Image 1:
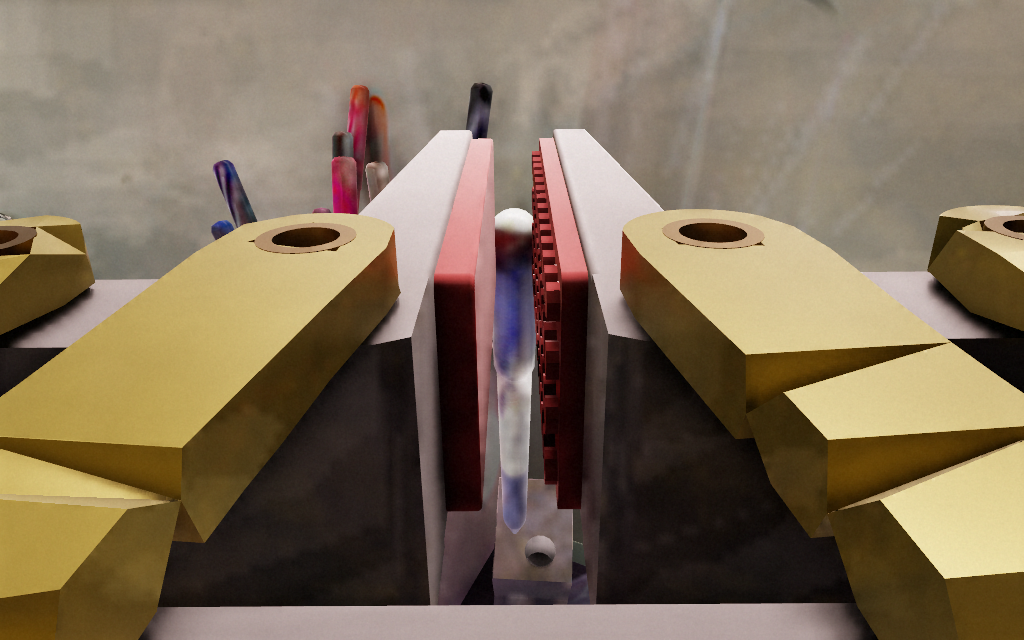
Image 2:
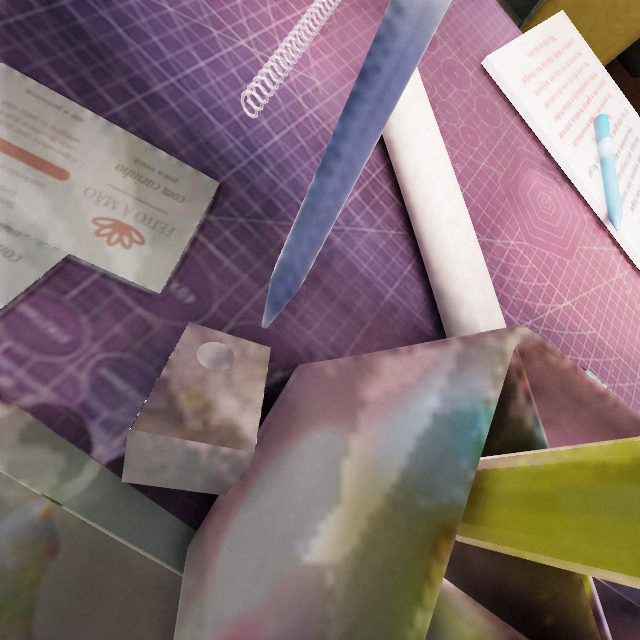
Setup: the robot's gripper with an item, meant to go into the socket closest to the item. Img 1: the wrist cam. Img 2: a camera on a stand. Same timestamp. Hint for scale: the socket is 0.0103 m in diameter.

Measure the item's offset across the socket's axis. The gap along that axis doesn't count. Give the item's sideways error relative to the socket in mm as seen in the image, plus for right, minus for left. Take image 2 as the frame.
+8.5 mm
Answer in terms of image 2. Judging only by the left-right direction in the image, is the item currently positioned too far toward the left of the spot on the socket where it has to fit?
No
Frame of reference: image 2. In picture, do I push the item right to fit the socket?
No
